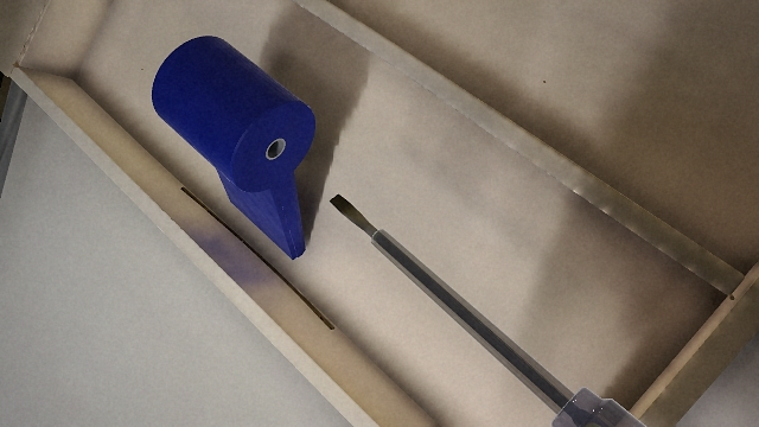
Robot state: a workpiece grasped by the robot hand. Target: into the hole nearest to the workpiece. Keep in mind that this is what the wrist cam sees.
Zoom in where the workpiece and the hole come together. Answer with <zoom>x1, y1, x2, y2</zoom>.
<zoom>170, 0, 450, 280</zoom>
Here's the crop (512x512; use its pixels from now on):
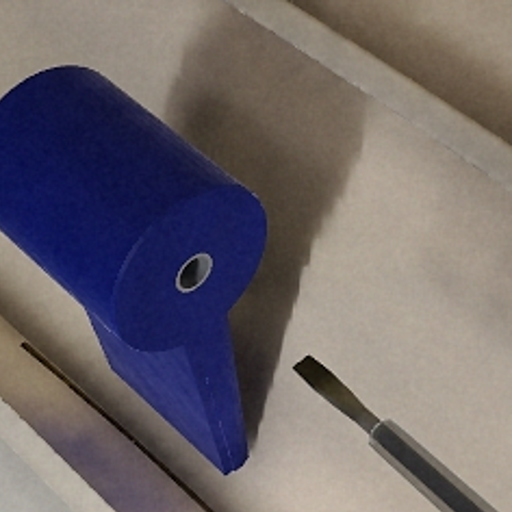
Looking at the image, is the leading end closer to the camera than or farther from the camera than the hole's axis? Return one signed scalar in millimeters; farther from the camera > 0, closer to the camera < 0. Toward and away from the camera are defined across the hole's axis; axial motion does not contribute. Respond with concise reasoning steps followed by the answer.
Leading end at (300, 361), hole at (194, 272)
Gap along the axis ≈ 25.2 mm
Pushed straight in, it lands at (172, 253)
Its miss has a component of 29.3 px closer to the camera
Scale that way ≈ 4.21 px/mm
Offset = 29.3 / 4.21 = 7.0 mm
=> -7.0
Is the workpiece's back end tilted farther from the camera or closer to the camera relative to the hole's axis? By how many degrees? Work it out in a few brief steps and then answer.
If it were straight, the workpiece would be seen about 63° from end-on
It's seen about 61° from end-on
Its back end leans 63 - 61 = 2° closer to the camera, so its leading end points farther from the camera
=> 2° closer
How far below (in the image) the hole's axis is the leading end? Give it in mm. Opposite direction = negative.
-0.1
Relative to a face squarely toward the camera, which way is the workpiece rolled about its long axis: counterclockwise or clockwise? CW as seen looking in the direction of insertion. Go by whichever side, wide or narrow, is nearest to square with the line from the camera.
clockwise
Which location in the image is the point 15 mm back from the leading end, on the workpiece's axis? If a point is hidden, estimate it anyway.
(382, 434)
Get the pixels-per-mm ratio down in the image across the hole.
7.2
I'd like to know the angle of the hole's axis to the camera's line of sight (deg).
56
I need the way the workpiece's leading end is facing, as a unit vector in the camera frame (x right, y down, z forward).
[-0.69, -0.60, 0.42]
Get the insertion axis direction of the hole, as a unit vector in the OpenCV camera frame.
[-0.71, -0.59, 0.39]
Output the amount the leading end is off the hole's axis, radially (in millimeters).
7.0
